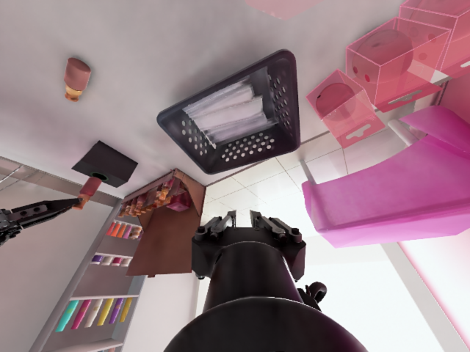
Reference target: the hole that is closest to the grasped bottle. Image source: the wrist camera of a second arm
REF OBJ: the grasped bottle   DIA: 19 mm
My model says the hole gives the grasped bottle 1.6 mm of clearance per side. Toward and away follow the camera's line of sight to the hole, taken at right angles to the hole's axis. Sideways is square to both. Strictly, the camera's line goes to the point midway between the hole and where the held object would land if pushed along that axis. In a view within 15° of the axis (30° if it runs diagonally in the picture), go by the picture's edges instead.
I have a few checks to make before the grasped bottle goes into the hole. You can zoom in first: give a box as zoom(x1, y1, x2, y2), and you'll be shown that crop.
zoom(40, 140, 140, 240)
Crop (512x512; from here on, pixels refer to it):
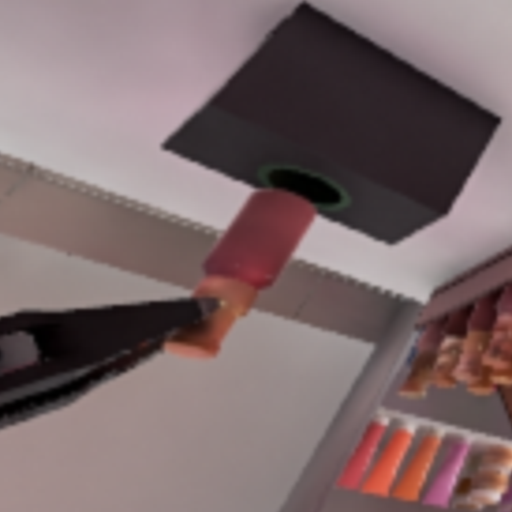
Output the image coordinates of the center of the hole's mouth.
(305, 187)
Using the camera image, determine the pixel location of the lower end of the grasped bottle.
(286, 201)
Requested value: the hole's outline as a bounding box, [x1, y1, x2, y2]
[266, 169, 342, 205]
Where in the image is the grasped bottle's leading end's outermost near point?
(293, 191)
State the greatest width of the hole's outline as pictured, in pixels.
79
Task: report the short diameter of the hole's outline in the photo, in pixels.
27
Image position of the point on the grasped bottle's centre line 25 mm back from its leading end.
(246, 261)
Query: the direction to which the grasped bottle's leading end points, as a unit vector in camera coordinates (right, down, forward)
[-0.04, -0.81, 0.59]
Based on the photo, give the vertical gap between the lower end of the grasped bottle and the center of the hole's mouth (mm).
7.3
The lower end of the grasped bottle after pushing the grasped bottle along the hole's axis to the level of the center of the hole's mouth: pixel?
(298, 185)
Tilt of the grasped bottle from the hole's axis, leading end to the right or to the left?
Left
